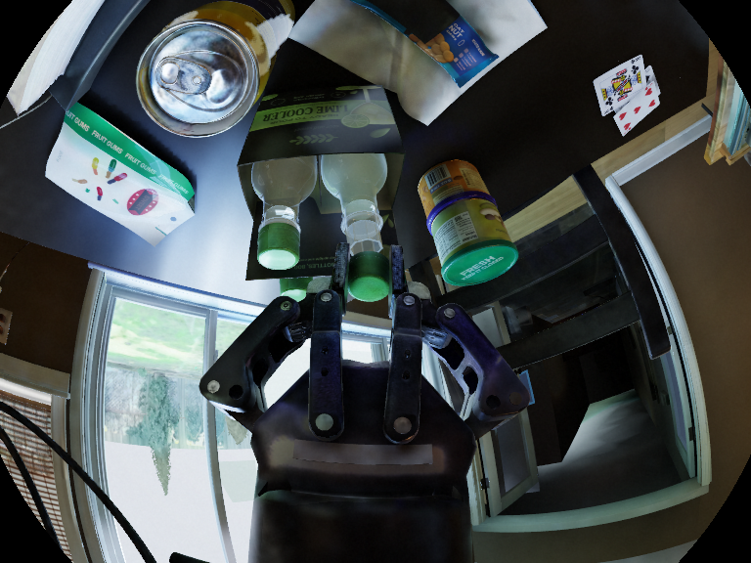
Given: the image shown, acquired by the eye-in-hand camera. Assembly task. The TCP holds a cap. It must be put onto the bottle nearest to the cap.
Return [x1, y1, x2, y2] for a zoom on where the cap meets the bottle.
[290, 210, 390, 310]
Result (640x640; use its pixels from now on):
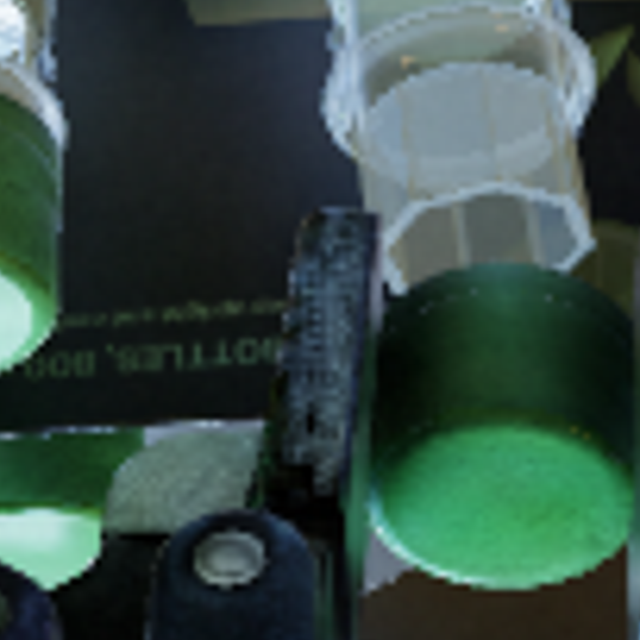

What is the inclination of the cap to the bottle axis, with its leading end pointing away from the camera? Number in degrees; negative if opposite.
15

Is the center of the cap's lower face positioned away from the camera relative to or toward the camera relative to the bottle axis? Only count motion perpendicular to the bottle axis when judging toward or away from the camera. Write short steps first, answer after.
Leading end at (506, 362), bottle at (482, 247)
Gap along the axis ≈ 7.7 mm
Pushed straight on, it lands at (495, 293)
Its miss has a component of 47.0 px away from the camera
Scale that way ≈ 5.73 px/mm
Offset = 47.0 / 5.73 = 8.2 mm
Answer: Away

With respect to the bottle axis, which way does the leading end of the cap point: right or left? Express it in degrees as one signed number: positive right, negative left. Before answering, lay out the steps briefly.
Leading end at (506, 362)
10 mm back along its center line: (502, 443)
If it were straight, that would be at (520, 457)
The difference has a component of 15.0 px left
At about 11.12 px/mm, that's 15.0 / 11.12 = 1.3 mm
Its rear end leans asin(1.3 / 10) = 7° that way, so its leading end points right
Answer: 7
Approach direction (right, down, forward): [-0.14, -0.89, 0.44]
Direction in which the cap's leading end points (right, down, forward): [0.01, -0.75, 0.66]
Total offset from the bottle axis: 8.2 mm
